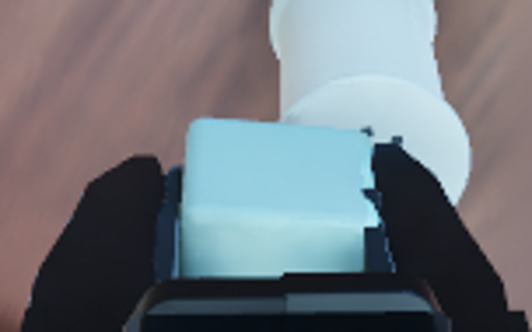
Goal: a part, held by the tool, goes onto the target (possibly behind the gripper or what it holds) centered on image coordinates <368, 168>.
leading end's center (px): (272, 195)
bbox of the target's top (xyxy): [265, 78, 471, 252]
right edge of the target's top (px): (472, 162)
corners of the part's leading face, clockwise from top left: (189, 111), (371, 125), (349, 273), (177, 262)
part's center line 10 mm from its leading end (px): (273, 235)
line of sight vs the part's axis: 32.4°
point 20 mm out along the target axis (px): (377, 248)
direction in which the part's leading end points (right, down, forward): [-0.06, -0.49, 0.87]
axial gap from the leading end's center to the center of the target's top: 6.7 mm
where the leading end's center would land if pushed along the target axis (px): (272, 170)
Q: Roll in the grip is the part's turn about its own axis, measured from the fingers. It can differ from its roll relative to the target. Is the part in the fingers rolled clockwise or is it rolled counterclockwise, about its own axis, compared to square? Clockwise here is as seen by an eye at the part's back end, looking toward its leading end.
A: clockwise
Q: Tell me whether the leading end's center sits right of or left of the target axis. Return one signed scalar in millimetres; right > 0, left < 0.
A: -13.9
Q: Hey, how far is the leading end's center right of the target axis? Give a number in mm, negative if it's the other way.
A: -13.9
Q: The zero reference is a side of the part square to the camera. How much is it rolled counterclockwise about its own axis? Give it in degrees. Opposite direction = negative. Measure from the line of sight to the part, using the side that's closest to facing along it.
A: -7.2
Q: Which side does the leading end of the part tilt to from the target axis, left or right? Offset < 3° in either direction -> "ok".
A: ok
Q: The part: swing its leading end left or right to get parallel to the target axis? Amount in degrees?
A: right, 1.0°
